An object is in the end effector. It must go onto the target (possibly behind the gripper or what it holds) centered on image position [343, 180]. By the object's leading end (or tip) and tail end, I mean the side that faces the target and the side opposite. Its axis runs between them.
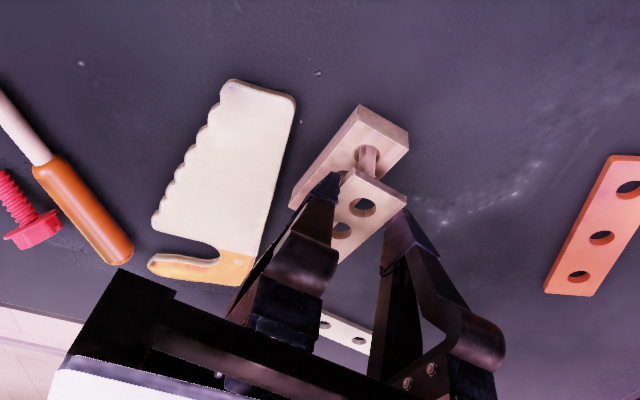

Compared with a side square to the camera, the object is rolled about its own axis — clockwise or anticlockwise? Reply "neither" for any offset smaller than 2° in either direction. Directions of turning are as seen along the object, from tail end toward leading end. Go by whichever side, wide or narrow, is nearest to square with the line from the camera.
clockwise
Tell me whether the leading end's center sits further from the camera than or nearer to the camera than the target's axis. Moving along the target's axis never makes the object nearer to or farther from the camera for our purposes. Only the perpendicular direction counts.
further
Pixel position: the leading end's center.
(338, 223)
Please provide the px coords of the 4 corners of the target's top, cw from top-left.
(358, 118), (410, 149), (332, 229), (287, 207)
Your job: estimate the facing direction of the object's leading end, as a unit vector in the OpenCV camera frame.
[0.13, -0.69, 0.71]
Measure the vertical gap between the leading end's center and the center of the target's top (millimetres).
21.7 mm
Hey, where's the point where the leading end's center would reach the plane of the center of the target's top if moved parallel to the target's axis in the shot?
(342, 193)
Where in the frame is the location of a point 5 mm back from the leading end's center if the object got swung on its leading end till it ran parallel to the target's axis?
(337, 230)
